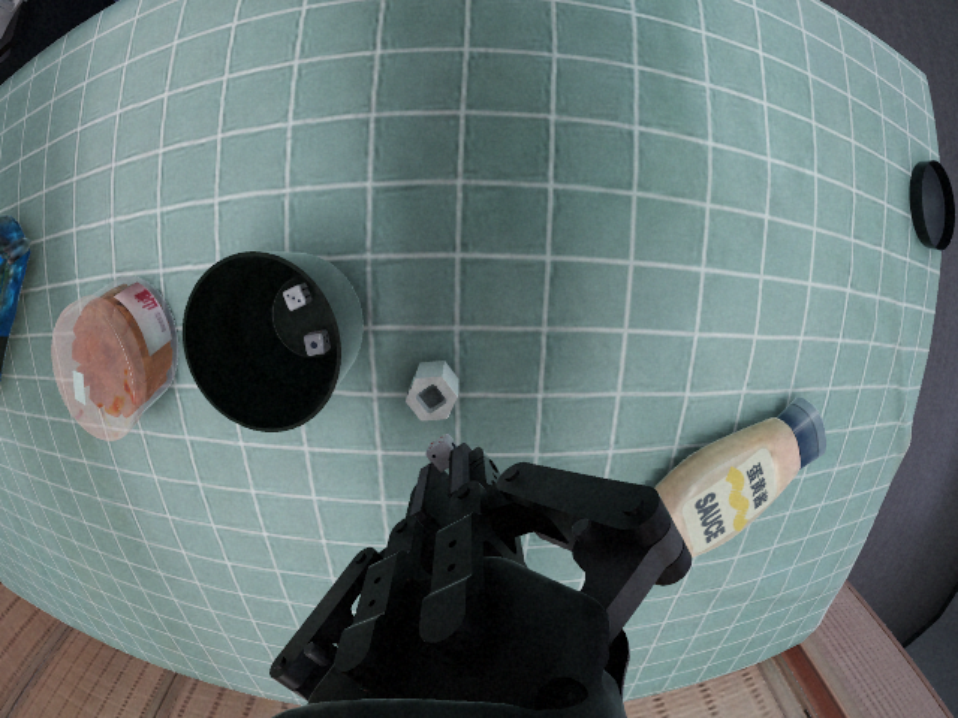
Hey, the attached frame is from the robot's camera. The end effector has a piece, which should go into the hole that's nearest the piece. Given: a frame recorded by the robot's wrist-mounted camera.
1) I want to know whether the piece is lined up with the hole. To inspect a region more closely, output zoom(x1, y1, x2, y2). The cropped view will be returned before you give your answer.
zoom(360, 330, 510, 480)
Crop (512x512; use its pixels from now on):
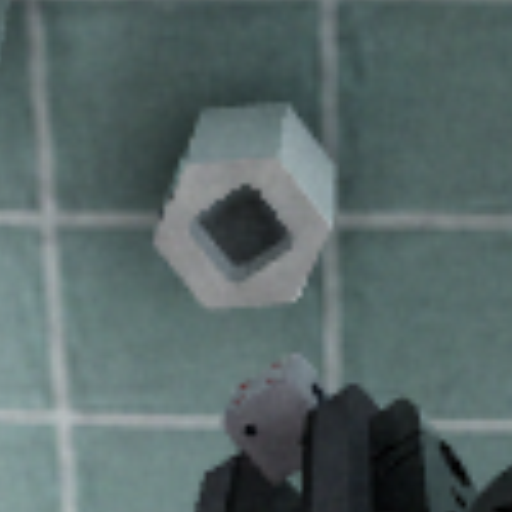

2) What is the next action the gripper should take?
Tilt the piece's rear end 4.4° right and 4.6° farther from the camera, pivoting on its leading end. Move the piece 9 mm left and 11 mm closer to the camera. Then slide it straight in.
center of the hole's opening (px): [241, 235]
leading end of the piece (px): [288, 401]
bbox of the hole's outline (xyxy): [182, 180, 299, 288]
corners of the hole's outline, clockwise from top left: [182, 225], [249, 180], [299, 244], [232, 288]
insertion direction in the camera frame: [-0.03, -0.27, 0.96]
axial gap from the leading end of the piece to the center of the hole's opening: 28 mm
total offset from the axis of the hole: 14 mm
